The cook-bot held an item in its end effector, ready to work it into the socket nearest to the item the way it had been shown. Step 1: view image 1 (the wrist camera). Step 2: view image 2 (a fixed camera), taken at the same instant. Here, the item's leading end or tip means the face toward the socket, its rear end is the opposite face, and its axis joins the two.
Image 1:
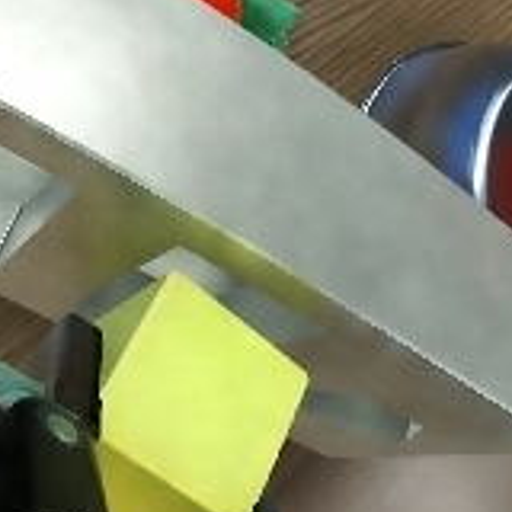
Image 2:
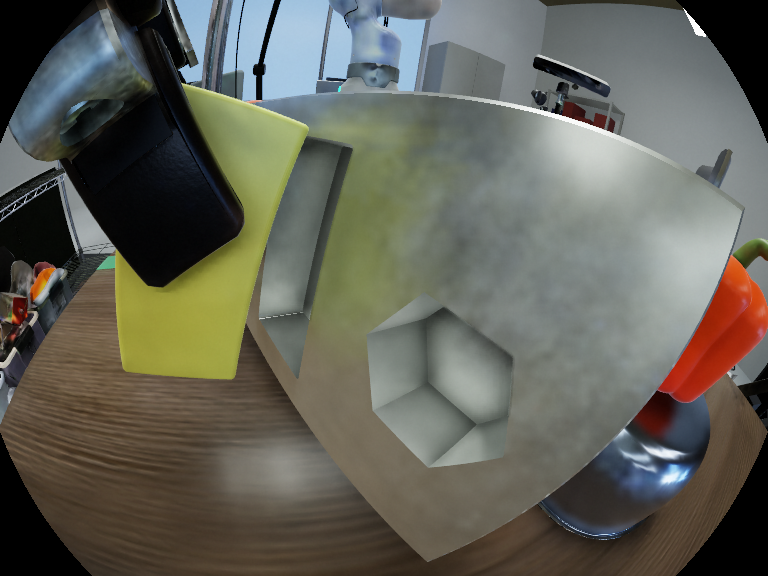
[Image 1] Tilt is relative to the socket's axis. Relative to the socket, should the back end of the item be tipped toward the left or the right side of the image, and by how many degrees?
Toward the right side, 6.2 degrees
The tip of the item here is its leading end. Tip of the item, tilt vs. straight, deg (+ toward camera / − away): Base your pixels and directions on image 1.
-11.2°
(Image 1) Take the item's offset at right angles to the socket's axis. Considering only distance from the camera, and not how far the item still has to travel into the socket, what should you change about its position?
Move it farther from the camera
